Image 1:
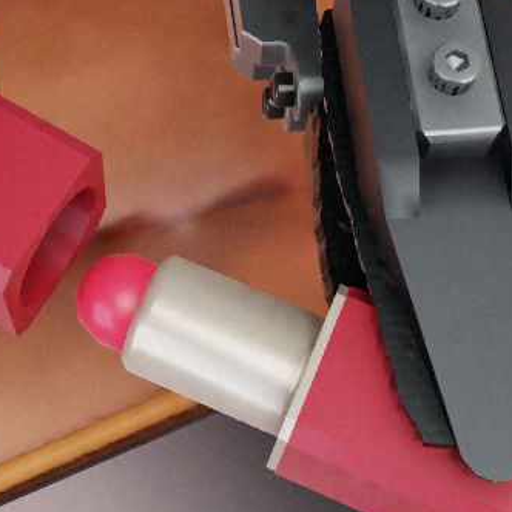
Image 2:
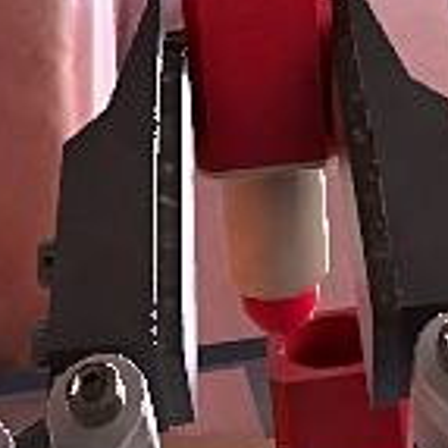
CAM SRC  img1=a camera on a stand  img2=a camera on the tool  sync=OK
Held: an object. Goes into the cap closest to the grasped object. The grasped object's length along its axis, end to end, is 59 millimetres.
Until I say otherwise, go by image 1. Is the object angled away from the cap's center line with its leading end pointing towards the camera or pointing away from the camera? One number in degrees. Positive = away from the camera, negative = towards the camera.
-1

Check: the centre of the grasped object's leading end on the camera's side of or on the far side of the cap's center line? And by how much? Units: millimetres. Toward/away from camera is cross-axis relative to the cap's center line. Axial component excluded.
Far side, 7 mm

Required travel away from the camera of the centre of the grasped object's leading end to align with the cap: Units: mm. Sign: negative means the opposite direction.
-7
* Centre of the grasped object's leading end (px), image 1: x=83, y=284
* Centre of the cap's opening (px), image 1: x=58, y=246
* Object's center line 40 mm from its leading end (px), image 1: x=384, y=412
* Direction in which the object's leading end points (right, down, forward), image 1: [-0.91, -0.37, 0.18]
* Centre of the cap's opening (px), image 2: x=334, y=340
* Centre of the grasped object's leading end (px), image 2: x=282, y=325
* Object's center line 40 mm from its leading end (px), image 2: x=262, y=75
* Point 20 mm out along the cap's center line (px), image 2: x=322, y=211
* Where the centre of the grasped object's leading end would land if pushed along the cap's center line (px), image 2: x=284, y=346
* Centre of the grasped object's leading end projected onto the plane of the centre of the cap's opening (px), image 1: x=61, y=270

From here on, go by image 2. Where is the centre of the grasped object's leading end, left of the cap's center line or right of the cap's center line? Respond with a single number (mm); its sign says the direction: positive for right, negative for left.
-8

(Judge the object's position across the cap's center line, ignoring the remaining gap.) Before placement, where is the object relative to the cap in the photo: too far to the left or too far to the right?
It's too far to the left.

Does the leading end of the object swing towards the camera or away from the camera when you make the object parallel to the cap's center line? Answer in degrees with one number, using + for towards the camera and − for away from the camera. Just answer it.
7
